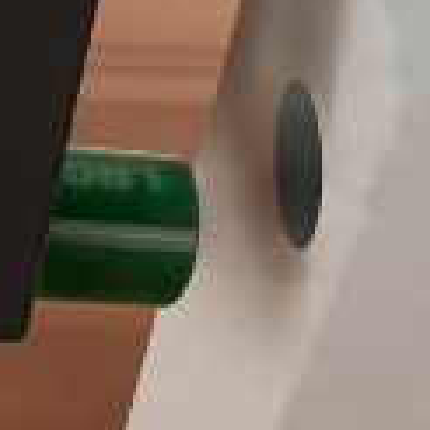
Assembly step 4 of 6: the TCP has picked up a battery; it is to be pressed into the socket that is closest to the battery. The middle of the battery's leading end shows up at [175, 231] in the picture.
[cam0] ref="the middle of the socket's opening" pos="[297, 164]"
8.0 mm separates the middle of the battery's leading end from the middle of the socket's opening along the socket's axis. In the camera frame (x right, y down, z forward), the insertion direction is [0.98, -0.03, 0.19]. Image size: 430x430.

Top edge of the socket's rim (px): [294, 78]
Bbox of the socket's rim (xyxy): [274, 79, 322, 250]
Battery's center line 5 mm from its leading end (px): [106, 226]
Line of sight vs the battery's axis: 69°
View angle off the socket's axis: 74°
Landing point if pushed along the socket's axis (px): [288, 227]
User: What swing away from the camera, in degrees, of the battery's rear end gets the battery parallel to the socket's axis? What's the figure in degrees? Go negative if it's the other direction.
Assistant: 8
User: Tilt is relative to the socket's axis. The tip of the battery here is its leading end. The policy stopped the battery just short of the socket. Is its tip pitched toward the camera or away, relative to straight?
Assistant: Its tip is pitched away from the camera.
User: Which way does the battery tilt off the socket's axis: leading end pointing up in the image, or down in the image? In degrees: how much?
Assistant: Down, 6°
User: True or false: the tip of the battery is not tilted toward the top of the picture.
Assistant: True
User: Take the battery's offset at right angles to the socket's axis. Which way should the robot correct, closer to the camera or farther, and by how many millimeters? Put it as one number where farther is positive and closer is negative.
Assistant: -3 mm
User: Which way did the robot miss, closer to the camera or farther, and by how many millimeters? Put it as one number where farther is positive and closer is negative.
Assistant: +3 mm
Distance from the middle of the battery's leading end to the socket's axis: 5 mm
